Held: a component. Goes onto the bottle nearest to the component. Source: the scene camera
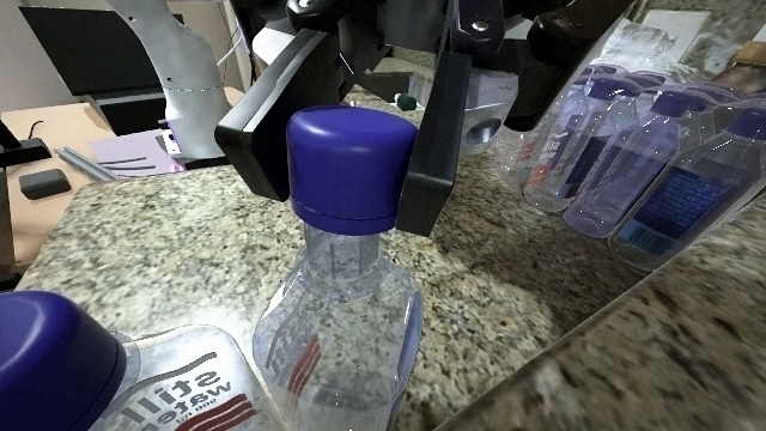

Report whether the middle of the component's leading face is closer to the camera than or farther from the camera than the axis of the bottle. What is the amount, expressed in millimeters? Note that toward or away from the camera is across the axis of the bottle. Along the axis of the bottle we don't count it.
8 mm closer
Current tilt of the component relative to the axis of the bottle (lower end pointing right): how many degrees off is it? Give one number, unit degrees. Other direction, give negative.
-4.3
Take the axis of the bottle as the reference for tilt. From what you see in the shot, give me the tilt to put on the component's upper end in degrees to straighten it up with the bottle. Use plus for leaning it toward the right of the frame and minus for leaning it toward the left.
-4.3°
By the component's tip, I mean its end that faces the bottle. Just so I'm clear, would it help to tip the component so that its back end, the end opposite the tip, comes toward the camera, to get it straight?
Yes
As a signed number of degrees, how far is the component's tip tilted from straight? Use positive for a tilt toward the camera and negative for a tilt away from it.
+5.4°
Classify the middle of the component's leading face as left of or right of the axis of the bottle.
Right
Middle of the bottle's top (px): x=341, y=217
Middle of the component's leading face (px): x=351, y=201
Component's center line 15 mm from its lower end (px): x=356, y=143
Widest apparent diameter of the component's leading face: 118 px
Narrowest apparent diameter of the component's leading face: 59 px
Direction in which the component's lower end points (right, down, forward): [-0.13, 0.84, 0.53]
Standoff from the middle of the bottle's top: 12 mm
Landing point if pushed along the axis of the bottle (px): x=351, y=235
